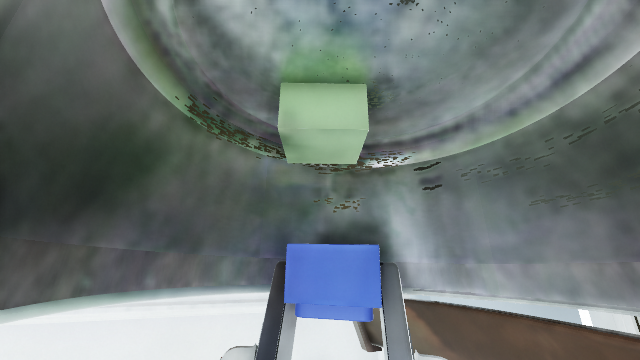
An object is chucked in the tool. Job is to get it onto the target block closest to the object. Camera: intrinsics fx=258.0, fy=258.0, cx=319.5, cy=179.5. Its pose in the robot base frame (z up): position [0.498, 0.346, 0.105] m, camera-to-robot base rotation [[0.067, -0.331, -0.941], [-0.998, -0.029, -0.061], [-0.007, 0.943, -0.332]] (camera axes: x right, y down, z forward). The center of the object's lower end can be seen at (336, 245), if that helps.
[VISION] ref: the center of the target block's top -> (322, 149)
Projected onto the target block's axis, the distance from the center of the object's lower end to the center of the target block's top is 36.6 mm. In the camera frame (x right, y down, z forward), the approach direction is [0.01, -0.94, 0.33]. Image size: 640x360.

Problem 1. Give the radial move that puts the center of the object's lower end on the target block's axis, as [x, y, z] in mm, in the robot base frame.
[11.2, 6.7, 0.0]

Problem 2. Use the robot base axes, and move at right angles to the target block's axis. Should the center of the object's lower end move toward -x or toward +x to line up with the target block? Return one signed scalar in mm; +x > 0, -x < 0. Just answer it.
11.2

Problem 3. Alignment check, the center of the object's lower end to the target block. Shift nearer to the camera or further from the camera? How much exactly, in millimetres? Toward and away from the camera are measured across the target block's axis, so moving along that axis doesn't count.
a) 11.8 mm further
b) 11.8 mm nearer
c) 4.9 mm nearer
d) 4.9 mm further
b

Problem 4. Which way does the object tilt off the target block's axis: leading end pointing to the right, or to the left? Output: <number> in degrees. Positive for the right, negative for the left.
1

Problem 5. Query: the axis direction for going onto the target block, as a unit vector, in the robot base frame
[0.00, 0.00, -1.00]

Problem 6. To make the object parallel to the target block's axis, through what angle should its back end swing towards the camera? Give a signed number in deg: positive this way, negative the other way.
3

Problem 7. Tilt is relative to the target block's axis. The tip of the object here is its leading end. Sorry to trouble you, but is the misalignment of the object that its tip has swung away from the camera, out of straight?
No

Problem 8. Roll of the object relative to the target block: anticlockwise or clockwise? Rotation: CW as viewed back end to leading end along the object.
Anticlockwise

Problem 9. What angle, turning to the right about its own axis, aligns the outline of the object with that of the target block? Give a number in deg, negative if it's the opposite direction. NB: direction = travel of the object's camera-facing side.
11

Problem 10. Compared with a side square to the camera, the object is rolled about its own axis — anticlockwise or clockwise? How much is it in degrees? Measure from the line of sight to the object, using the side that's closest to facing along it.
7° anticlockwise
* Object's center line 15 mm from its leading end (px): (336, 286)
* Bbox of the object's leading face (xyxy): [286, 243, 379, 247]
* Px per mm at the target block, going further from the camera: 1.1
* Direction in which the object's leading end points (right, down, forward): [0.02, -0.96, 0.28]
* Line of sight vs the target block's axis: 64°
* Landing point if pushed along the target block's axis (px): (335, 160)
